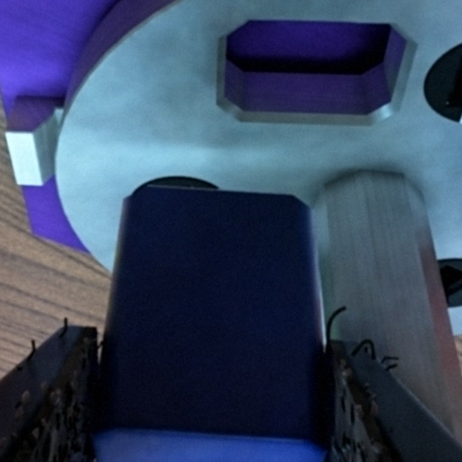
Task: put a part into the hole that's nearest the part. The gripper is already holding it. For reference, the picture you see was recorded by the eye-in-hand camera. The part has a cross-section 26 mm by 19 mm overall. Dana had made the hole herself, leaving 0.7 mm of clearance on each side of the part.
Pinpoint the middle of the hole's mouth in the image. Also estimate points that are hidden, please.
(312, 75)
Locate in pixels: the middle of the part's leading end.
(216, 224)
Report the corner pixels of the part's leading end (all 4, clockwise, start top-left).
(123, 179), (316, 190), (299, 265), (128, 254)
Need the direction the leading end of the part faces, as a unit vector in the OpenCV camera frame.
[0.06, -0.70, 0.71]
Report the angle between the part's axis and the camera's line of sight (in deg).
57
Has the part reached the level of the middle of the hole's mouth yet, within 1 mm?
No
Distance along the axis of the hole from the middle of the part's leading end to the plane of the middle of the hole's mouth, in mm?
22.5 mm
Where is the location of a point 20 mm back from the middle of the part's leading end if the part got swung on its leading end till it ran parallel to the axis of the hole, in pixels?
(213, 362)
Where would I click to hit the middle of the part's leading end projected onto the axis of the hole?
(324, 194)
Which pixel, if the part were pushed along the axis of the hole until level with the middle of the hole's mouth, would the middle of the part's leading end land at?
(219, 108)
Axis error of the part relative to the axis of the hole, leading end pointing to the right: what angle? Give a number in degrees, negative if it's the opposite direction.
1
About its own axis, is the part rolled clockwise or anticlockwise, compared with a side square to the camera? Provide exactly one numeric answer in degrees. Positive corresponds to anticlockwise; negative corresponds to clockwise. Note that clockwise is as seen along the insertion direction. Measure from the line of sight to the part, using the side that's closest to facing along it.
-1
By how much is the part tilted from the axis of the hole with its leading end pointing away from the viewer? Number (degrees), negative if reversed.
0
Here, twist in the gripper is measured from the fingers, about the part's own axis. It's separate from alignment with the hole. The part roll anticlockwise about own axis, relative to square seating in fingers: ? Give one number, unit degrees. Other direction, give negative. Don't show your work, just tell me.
-1
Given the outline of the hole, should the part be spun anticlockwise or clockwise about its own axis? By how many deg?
1 degree anticlockwise
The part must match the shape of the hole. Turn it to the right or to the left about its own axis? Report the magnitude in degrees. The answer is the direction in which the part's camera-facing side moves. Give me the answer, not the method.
1 degree left
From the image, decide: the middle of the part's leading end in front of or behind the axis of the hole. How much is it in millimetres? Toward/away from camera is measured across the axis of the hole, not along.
6.9 mm behind
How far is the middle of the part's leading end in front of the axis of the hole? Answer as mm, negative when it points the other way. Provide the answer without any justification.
-6.9
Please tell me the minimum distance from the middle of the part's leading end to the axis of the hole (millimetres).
16.5
